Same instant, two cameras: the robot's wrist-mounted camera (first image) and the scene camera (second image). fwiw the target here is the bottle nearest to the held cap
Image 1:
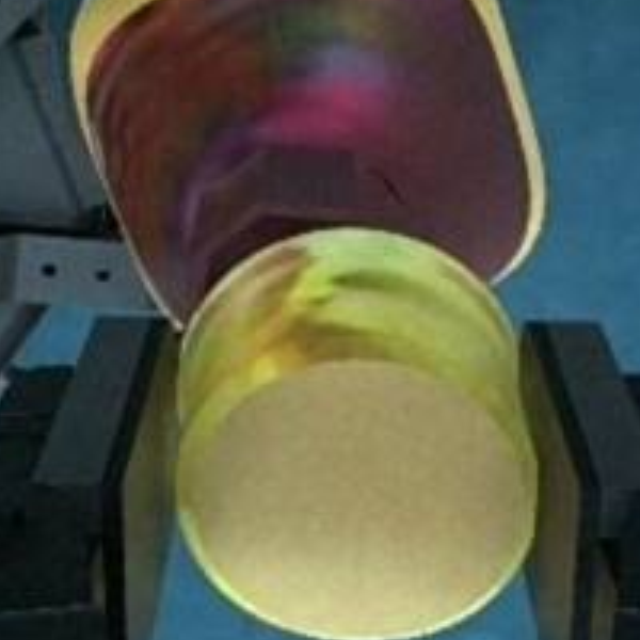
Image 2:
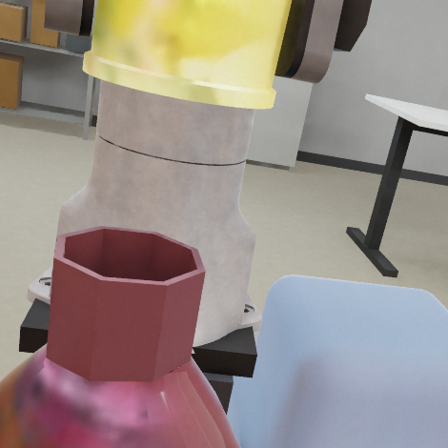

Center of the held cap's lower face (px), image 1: (350, 381)
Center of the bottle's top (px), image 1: (297, 310)
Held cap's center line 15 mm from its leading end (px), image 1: (352, 459)
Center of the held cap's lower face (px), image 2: (180, 89)
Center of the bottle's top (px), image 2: (131, 252)
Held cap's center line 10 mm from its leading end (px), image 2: (189, 30)
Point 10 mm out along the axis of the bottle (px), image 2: (137, 200)
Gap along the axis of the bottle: 2.91 cm
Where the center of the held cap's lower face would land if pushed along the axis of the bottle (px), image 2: (158, 241)
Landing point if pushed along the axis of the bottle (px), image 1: (349, 259)
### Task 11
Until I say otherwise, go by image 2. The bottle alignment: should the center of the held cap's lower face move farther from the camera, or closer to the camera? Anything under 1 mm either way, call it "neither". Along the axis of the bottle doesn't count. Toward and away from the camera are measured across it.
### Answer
Closer
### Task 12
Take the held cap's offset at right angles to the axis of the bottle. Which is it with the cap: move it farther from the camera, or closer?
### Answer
Move it closer to the camera, 7.4 mm.
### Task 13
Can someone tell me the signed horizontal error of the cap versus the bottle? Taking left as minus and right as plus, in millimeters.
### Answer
+4.7 mm
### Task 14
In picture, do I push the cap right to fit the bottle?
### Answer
No
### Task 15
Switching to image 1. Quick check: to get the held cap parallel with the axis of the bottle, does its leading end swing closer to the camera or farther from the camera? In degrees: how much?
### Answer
1° closer
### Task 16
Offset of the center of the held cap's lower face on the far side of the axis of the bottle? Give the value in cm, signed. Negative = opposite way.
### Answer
-0.66
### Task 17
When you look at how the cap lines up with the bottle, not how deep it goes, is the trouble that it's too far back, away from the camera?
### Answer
No
